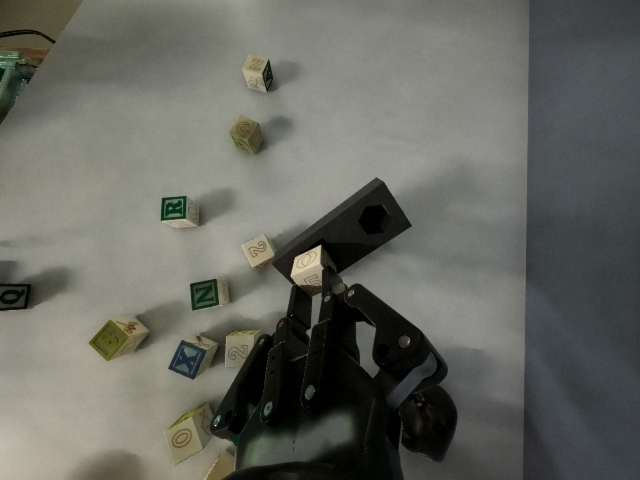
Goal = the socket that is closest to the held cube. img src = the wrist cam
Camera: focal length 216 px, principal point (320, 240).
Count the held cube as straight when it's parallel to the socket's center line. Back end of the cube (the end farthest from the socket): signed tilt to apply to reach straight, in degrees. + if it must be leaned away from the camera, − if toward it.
-5°

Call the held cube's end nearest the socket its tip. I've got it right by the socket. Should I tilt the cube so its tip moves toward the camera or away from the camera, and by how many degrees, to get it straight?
Tip away from the camera, 5°

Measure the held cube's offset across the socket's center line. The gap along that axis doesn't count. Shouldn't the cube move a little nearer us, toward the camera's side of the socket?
Yes

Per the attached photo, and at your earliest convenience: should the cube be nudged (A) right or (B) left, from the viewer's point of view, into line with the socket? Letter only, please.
A

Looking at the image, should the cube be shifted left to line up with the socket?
No

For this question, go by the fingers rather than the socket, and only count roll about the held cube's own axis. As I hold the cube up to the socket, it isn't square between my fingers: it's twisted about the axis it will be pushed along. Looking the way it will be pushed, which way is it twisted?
Clockwise

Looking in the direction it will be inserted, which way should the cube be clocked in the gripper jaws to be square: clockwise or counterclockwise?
Counterclockwise

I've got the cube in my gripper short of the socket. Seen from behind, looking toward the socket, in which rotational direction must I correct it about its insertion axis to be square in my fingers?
Counter-clockwise

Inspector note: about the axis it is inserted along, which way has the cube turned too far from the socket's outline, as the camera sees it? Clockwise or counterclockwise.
clockwise

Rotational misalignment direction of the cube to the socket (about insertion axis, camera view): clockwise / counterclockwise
clockwise
